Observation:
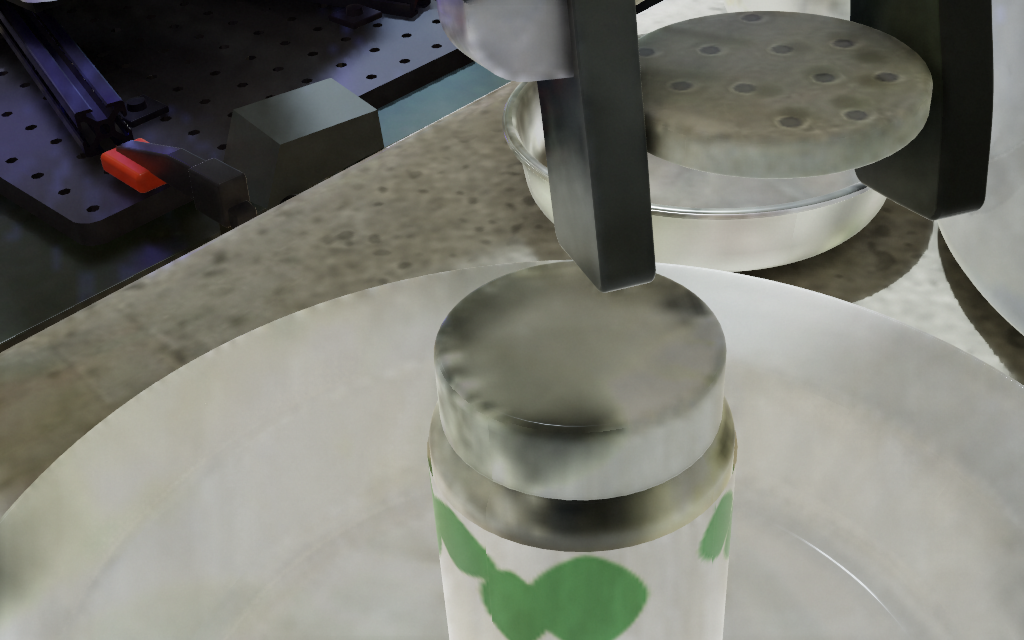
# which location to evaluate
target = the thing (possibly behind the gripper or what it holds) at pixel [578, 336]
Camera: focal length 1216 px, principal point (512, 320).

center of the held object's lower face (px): (764, 105)
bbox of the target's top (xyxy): [434, 256, 725, 432]
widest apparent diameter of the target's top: 292 px
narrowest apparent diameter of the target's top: 174 px
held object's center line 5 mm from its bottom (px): (766, 68)
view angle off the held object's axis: 64°
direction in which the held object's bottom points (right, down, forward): [0.06, 0.81, 0.58]
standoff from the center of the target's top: 33 mm
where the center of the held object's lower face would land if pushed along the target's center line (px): (747, 321)

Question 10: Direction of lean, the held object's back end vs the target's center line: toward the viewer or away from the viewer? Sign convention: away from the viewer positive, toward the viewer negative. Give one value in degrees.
0

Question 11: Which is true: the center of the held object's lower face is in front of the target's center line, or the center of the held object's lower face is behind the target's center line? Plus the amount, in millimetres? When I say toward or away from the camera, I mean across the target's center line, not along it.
behind, 5 mm

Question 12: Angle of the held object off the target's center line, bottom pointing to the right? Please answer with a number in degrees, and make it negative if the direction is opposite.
+1

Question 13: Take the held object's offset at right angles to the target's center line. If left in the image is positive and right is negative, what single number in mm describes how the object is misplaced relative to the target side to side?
-23 mm
